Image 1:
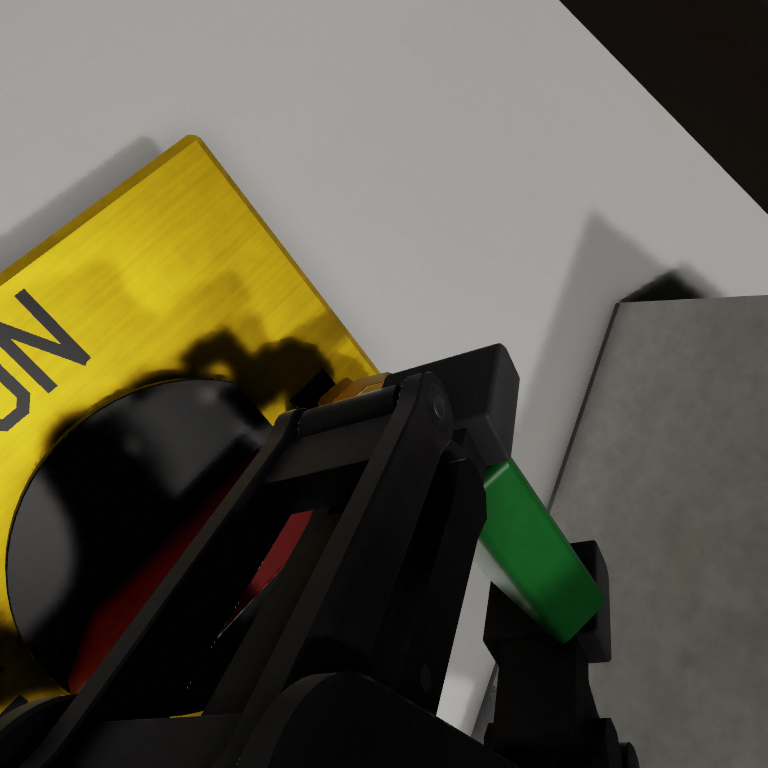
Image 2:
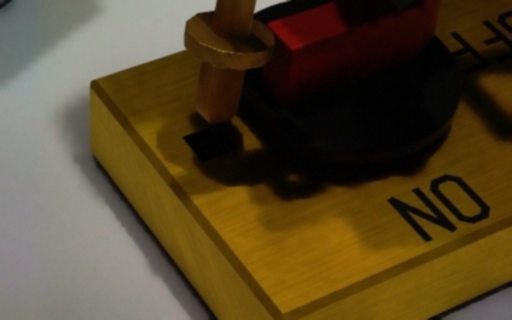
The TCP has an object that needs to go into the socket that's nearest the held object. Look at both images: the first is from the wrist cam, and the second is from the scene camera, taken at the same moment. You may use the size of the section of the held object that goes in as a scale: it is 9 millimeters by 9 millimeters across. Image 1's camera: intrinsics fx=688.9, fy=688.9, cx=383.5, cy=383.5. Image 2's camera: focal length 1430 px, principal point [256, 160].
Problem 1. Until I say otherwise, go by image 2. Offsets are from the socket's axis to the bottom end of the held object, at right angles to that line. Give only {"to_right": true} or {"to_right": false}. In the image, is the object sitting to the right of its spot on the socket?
{"to_right": true}
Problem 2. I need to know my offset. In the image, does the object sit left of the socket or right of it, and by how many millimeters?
Right of it, 1 mm
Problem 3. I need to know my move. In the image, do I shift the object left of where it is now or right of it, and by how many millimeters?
Left of it, 1 mm
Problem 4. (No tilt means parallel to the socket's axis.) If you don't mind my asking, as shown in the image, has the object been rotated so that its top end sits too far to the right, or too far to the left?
Its top end sits 6° too far to the right.
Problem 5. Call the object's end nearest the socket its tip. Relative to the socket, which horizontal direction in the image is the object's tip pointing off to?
Left
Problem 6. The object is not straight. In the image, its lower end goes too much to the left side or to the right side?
left
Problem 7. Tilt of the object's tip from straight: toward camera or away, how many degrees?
Toward, 11°
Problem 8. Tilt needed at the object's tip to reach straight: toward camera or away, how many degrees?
Away, 11°
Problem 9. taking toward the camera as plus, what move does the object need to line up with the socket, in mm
-2 mm
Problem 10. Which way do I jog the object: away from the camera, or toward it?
away
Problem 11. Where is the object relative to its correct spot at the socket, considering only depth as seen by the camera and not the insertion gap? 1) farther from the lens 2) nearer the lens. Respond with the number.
2
